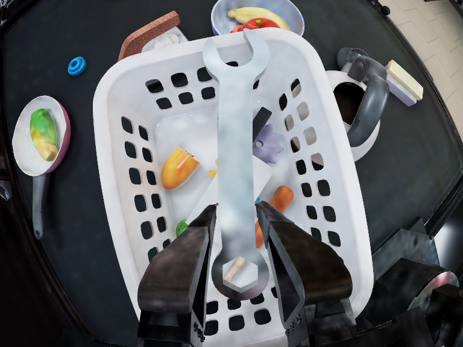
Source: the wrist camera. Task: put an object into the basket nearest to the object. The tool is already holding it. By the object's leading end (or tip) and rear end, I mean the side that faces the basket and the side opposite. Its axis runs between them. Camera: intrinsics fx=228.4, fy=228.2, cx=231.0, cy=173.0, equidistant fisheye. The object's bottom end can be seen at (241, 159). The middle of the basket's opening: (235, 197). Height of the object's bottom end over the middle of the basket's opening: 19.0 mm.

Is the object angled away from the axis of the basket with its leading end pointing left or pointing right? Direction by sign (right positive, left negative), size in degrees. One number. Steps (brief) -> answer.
Leading end at (241, 159)
10 mm back along its center line: (242, 157)
If it were straight, that would be at (243, 156)
The difference has a component of 1.0 px left
At about 1.67 px/mm, that's 1.0 / 1.67 = 0.6 mm
Its rear end leans asin(0.6 / 10) = 3° that way, so its leading end points right
Answer: 3
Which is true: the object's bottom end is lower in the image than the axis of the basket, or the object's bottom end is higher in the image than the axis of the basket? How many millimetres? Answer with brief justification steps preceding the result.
Leading end at (241, 159), basket at (235, 197)
Gap along the axis ≈ 19.0 mm
Pushed straight in, it lands at (239, 163)
Its miss has a component of 34.1 px up in the image
Scale that way ≈ 1.39 px/mm
Offset = 34.1 / 1.39 = 24.5 mm
Answer: 24.5 mm higher
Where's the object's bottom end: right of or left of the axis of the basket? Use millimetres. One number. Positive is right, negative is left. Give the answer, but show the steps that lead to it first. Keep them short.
Leading end at (241, 159), basket at (235, 197)
Gap along the axis ≈ 19.0 mm
Pushed straight in, it lands at (239, 163)
Its miss has a component of 4.5 px right
Scale that way ≈ 1.39 px/mm
Offset = 4.5 / 1.39 = 3.2 mm
Answer: 3.2
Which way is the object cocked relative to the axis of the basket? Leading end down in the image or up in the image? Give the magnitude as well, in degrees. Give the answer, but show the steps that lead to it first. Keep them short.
Leading end at (241, 159)
10 mm back along its center line: (242, 157)
If it were straight, that would be at (243, 156)
The difference has a component of 1.1 px down in the image
At about 1.65 px/mm, that's 1.1 / 1.65 = 0.7 mm
Its rear end leans asin(0.7 / 10) = 4° that way, so its leading end points up in the image
Answer: 4° up
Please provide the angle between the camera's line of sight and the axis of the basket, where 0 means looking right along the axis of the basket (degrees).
3
